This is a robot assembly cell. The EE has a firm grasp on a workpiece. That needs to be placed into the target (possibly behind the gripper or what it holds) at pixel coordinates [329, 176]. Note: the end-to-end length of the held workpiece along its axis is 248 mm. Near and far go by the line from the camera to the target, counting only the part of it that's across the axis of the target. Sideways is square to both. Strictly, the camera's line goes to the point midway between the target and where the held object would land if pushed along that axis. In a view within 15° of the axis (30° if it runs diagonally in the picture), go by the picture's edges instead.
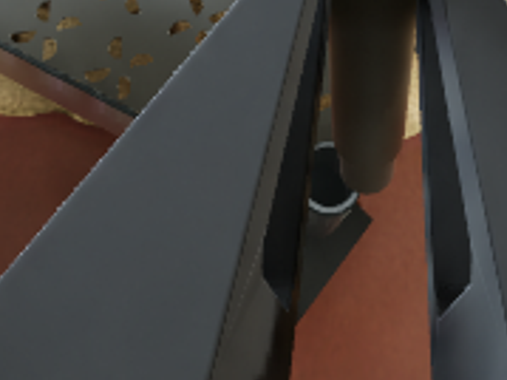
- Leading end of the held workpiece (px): (367, 166)
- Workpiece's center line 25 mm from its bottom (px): (369, 115)
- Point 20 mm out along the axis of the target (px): (339, 153)

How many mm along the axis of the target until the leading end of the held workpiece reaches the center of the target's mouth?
Unclear at this size: probably 2 to 22 mm. A closer look would settle it.
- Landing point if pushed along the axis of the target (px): (358, 181)

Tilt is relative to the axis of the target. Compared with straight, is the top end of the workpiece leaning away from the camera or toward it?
Away

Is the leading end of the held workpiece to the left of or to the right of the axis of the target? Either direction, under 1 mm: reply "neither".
Right

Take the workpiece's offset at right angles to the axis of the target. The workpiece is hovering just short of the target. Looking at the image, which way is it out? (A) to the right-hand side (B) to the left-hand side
A

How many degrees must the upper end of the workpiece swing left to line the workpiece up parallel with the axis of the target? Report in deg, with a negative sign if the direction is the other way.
-12
